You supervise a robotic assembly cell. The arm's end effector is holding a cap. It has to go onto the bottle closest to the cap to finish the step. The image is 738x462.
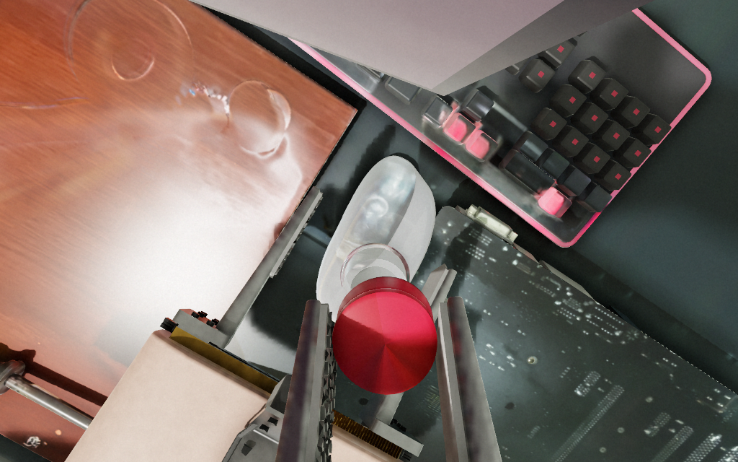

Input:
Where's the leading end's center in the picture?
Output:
[385, 324]
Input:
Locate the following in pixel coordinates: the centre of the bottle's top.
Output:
[375, 290]
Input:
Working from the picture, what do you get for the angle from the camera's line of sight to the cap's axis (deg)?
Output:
18
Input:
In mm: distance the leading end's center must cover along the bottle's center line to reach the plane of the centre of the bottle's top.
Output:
34.8 mm
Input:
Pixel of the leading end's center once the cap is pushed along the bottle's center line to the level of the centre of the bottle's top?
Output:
[383, 288]
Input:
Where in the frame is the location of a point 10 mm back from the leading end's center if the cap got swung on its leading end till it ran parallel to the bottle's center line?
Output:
[386, 337]
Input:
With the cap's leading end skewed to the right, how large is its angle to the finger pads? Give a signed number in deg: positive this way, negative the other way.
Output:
1
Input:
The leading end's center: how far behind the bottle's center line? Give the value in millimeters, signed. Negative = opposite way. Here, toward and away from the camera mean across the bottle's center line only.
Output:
-0.6
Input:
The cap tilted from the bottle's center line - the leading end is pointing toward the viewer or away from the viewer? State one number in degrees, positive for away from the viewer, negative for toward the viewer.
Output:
5
